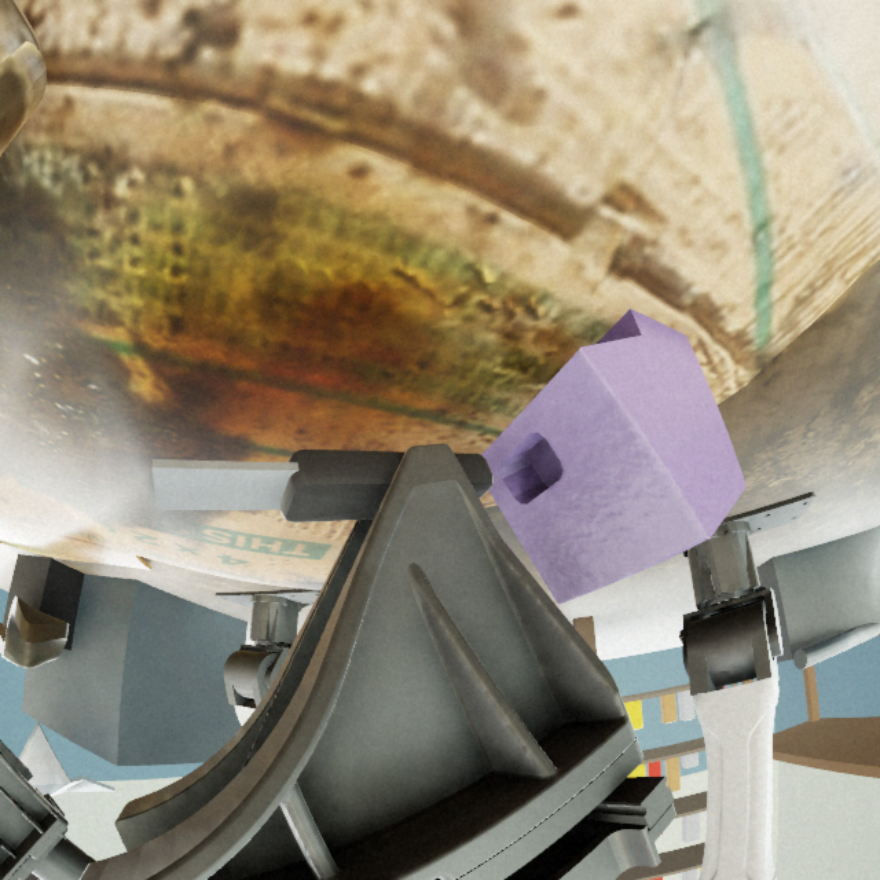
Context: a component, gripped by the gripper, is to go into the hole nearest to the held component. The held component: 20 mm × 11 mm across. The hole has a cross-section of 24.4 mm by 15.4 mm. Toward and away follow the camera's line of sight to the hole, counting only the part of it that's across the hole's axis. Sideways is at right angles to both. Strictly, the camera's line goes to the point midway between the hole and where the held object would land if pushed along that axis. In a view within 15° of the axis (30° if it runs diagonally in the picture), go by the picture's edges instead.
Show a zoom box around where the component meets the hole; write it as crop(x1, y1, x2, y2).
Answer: crop(190, 310, 620, 740)
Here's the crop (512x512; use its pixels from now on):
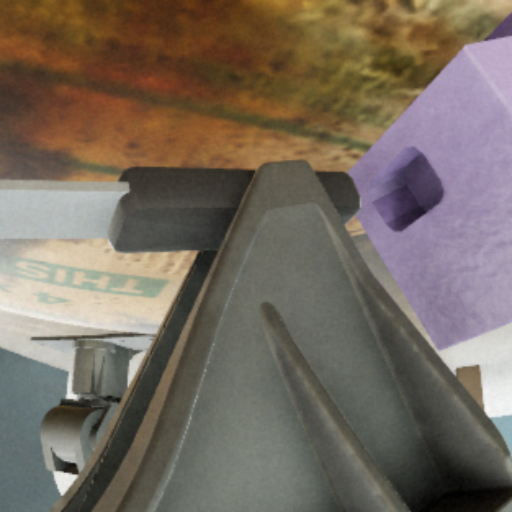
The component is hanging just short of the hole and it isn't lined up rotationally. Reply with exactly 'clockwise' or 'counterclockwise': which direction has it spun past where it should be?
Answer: counterclockwise
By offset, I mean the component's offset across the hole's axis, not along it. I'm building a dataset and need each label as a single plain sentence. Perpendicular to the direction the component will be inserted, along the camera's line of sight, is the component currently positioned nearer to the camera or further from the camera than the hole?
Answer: It is positioned further from the camera.
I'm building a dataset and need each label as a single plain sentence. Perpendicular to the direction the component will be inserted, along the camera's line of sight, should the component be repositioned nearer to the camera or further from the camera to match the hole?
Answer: It should be repositioned nearer to the camera.
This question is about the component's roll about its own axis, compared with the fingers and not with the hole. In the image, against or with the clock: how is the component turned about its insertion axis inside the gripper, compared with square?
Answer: against the clock
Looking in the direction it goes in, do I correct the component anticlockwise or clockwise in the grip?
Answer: clockwise
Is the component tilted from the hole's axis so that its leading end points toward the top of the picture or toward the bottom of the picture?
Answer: down
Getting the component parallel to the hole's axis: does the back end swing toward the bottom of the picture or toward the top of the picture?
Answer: down
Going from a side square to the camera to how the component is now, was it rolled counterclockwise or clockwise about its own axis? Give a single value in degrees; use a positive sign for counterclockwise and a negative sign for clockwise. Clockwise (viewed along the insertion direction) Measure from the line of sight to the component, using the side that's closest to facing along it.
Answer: +30
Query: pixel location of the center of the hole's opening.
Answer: [403, 191]
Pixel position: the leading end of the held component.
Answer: [341, 208]
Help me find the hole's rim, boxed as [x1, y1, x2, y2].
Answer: [369, 146, 442, 231]
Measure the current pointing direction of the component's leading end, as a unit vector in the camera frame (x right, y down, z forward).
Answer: [0.84, 0.04, 0.55]
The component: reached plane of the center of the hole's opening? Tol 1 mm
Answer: no
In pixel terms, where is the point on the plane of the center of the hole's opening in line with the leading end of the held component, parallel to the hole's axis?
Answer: [377, 192]
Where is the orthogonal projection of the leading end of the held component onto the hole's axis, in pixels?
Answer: [368, 208]
